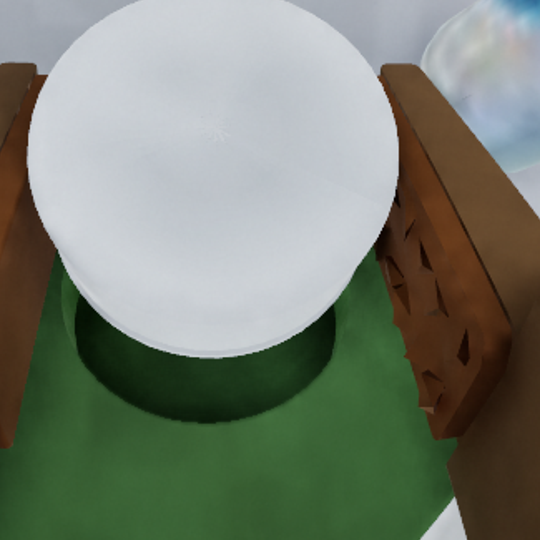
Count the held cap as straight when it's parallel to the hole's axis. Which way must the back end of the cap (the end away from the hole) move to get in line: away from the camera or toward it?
Away from the camera

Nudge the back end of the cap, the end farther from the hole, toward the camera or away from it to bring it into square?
Away from it
